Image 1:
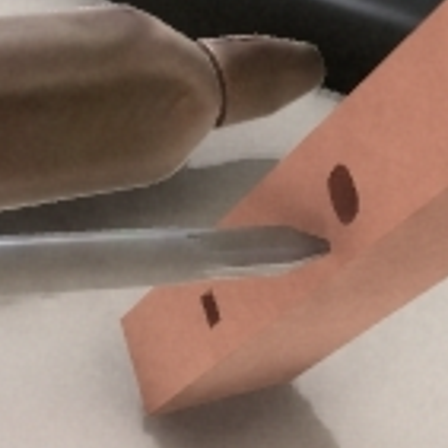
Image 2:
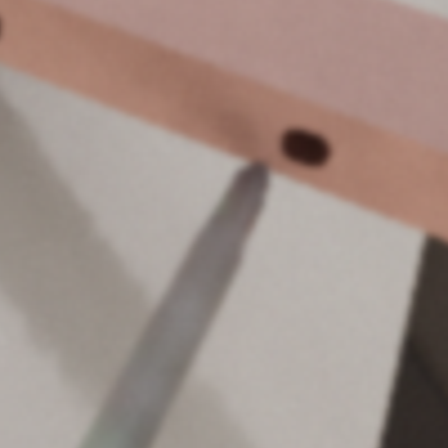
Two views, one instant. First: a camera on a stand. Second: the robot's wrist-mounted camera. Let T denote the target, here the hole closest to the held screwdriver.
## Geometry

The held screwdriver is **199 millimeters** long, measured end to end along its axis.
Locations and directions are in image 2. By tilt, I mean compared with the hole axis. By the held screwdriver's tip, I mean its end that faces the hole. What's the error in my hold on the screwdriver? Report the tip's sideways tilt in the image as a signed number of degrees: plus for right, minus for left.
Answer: 4.1°

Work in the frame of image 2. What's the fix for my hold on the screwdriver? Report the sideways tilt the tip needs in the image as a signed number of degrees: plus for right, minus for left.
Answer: -4.1°

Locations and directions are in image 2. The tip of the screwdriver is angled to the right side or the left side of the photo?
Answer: It is angled to the right side.

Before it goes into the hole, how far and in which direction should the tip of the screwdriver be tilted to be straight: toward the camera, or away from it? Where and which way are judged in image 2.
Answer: 9.4° toward the camera

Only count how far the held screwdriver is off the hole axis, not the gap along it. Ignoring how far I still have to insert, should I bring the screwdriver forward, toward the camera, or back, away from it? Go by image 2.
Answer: I should bring it forward.

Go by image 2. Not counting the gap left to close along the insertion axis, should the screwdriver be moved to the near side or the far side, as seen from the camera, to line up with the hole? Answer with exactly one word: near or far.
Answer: near

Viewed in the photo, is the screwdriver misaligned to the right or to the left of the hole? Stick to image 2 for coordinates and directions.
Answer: Left

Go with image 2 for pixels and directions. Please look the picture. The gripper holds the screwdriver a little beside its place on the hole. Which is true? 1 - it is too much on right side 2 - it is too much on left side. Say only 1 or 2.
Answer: 2
